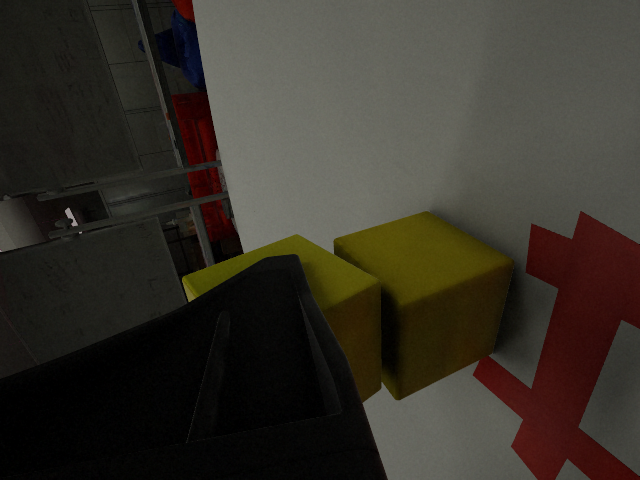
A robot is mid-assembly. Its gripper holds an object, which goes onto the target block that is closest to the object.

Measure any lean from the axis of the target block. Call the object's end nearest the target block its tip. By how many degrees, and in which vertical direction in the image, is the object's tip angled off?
7° up

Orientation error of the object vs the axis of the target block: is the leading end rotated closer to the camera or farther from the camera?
Farther

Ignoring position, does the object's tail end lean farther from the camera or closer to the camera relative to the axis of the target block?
Closer

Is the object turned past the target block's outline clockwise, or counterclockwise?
counterclockwise

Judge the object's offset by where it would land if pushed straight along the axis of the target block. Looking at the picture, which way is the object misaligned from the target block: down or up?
Up

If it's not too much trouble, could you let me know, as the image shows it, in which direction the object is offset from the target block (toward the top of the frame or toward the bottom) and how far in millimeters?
Toward the top of the frame, 7.0 mm

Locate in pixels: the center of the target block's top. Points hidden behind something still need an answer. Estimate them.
(362, 316)

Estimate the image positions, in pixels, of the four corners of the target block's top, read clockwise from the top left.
(331, 237), (401, 305), (396, 403), (337, 323)

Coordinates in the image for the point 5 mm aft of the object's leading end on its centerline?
(328, 312)

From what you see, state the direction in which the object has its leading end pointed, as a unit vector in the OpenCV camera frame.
[0.80, -0.32, 0.50]

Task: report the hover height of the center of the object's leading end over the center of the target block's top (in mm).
8.3 mm

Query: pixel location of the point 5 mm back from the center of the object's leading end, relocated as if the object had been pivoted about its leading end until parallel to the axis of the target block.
(326, 311)

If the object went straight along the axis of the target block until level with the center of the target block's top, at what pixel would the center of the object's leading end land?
(356, 299)

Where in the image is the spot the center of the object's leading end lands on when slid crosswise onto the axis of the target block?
(343, 323)
